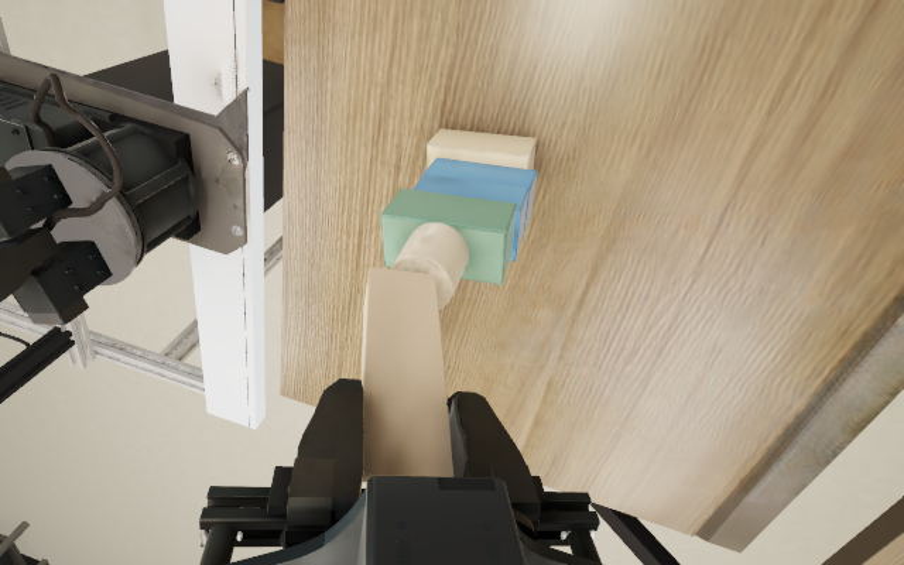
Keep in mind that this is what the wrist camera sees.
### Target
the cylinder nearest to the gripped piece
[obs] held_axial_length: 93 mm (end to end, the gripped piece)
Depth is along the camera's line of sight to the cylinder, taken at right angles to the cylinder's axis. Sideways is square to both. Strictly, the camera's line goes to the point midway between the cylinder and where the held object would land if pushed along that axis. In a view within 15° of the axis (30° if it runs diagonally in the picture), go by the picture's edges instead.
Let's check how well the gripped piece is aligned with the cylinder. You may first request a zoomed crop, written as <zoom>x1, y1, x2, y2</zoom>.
<zoom>220, 180, 550, 510</zoom>
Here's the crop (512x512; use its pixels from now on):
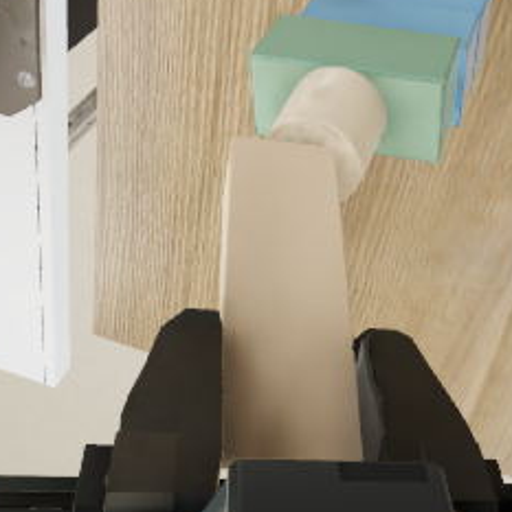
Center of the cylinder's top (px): (310, 164)
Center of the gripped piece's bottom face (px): (278, 169)
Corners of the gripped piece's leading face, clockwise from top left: (231, 134), (335, 146), (322, 201), (223, 191)
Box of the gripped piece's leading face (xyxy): [223, 134, 335, 201]
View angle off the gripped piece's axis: 35°
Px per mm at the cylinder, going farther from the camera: 2.8
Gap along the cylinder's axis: 8.3 mm
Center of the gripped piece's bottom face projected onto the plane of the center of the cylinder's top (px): (288, 152)

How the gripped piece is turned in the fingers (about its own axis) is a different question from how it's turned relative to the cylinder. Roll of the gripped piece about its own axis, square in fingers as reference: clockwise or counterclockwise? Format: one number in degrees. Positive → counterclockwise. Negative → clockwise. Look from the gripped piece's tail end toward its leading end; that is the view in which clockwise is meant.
-1

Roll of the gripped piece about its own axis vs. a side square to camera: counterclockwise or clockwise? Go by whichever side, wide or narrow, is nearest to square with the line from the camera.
Clockwise

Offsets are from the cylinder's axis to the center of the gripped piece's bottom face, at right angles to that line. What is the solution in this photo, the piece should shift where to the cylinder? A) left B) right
B
